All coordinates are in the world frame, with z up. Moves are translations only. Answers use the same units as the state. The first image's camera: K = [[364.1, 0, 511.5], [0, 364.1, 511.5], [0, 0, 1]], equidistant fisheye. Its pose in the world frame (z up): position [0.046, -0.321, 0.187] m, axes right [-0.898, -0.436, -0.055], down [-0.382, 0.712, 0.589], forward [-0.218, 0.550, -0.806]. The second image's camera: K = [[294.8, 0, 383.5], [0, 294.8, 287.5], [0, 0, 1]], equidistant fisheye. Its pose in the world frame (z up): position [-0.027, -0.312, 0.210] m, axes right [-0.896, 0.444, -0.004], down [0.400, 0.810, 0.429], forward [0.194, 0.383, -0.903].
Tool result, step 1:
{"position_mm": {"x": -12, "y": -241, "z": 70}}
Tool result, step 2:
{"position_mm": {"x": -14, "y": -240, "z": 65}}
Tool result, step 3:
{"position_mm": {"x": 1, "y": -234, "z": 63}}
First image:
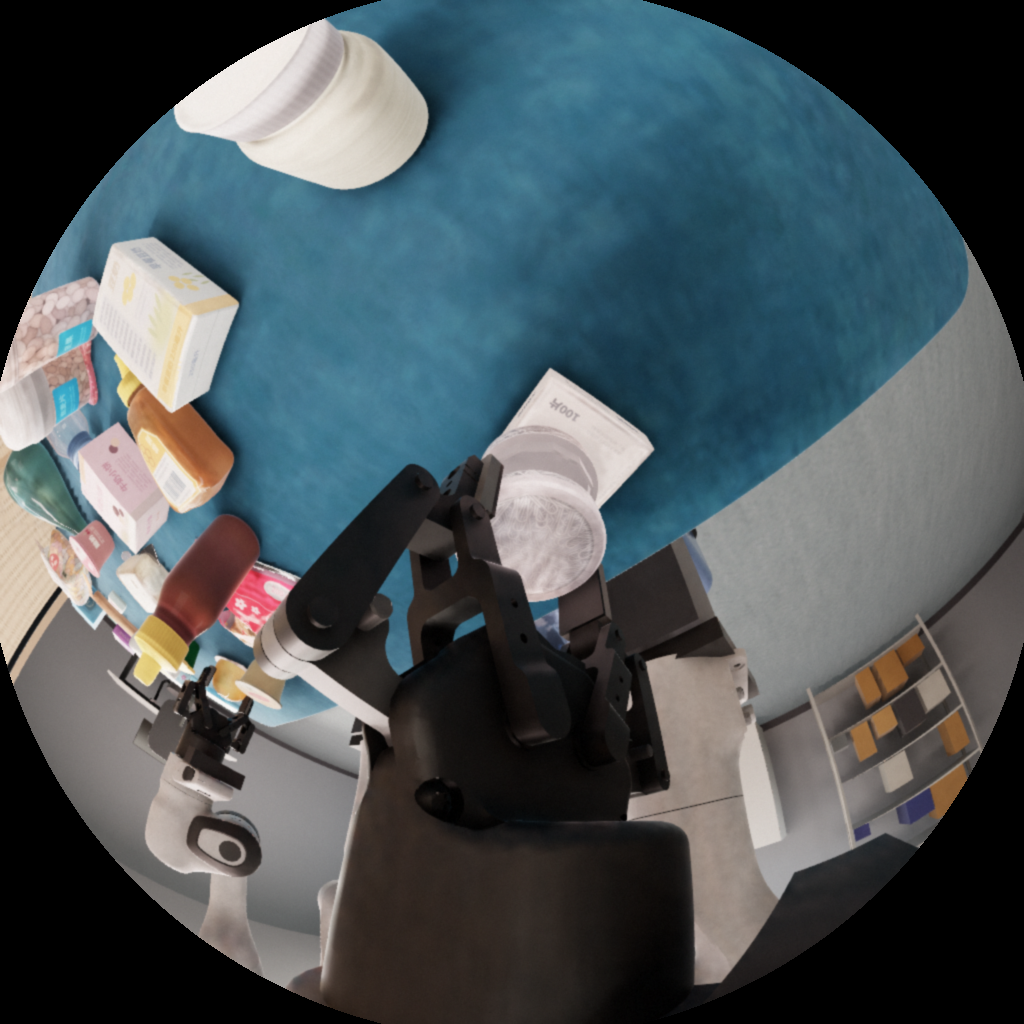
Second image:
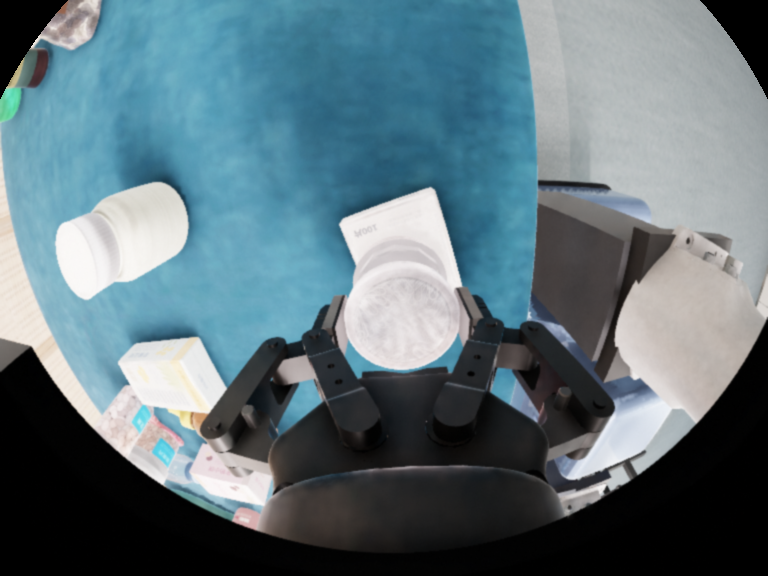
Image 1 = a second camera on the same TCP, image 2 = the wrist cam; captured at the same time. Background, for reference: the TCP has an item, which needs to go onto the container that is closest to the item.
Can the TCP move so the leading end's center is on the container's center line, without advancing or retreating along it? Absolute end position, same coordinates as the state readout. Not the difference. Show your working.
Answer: Now at {"x": 1, "y": -234, "z": 63}
Move by {"x": -2, "y": -2, "z": 0}
x: 1 - 2 = -1
y: -234 - 2 = -236
z: 63 + 0 = 63
So: {"x": -1, "y": -236, "z": 63}
